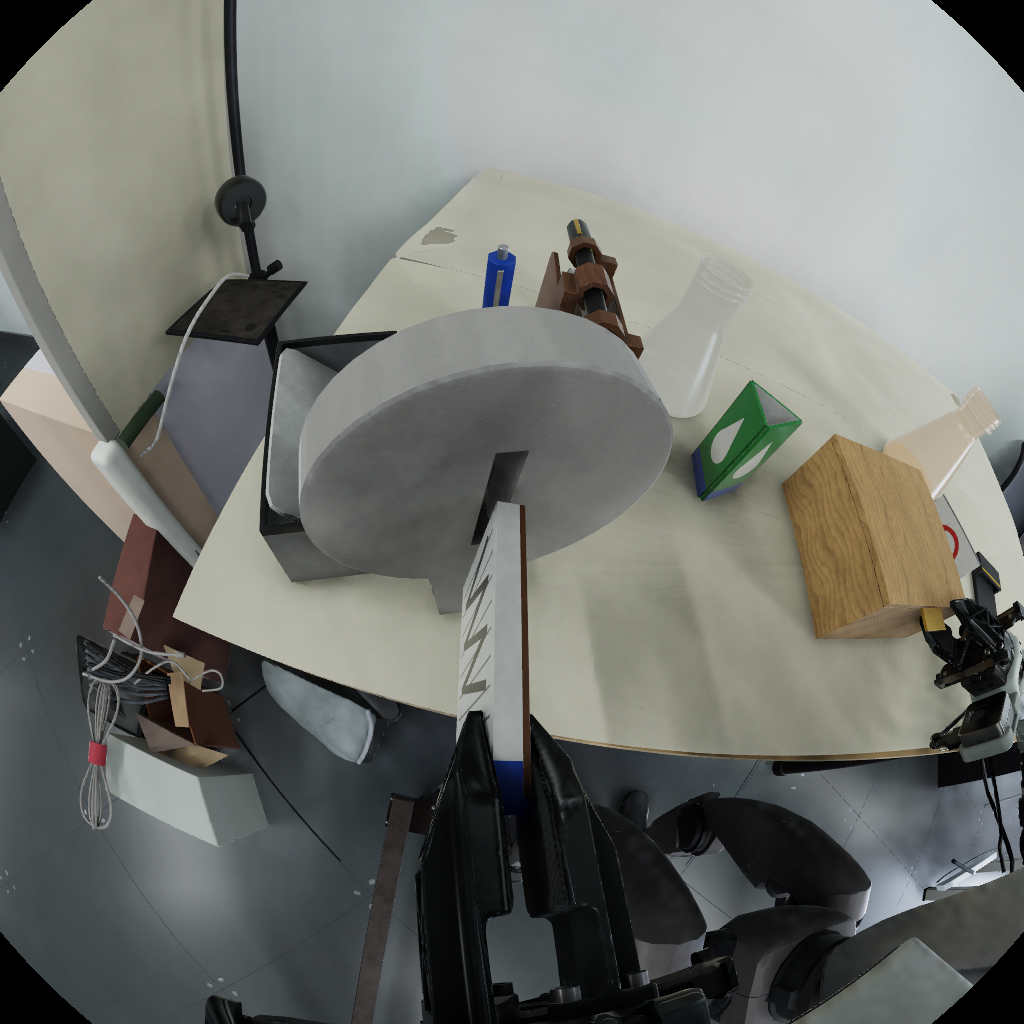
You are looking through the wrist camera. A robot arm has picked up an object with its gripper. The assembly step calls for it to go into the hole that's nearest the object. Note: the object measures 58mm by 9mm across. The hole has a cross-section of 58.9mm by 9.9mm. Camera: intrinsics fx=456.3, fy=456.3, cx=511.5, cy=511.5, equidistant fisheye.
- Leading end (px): [490, 552]
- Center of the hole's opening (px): [495, 505]
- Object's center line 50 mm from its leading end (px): [486, 690]
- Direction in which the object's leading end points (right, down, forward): [0.00, -0.79, 0.61]
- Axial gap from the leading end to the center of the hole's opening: 9 mm
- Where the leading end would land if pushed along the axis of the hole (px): [484, 529]
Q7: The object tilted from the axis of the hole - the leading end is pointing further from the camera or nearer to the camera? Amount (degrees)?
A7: Further, 11°
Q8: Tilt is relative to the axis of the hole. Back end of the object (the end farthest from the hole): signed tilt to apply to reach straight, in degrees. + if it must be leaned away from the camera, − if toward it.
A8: 11°
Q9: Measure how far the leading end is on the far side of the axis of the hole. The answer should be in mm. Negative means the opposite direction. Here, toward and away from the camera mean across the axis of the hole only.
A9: 16
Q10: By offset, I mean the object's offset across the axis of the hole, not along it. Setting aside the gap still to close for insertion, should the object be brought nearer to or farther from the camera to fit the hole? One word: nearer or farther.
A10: nearer
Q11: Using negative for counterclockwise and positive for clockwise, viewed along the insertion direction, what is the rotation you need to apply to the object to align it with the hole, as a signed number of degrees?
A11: -5°
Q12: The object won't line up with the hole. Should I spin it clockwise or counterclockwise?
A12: Spin it 5° counterclockwise.
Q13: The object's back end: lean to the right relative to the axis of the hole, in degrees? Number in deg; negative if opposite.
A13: -13
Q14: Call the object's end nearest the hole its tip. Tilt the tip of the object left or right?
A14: Left
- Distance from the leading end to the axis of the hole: 17 mm
